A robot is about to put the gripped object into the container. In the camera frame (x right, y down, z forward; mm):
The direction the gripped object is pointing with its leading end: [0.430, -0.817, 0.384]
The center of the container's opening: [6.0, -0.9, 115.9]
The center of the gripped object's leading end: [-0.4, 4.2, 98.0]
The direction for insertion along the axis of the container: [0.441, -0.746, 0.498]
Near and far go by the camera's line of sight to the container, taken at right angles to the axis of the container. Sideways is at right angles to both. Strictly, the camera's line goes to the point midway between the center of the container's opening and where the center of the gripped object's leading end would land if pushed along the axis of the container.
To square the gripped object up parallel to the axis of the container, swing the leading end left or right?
right
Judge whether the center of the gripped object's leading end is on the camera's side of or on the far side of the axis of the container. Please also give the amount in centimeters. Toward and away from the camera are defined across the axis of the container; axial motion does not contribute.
camera's side, 1.2 cm
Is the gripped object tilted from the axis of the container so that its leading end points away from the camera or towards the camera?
towards
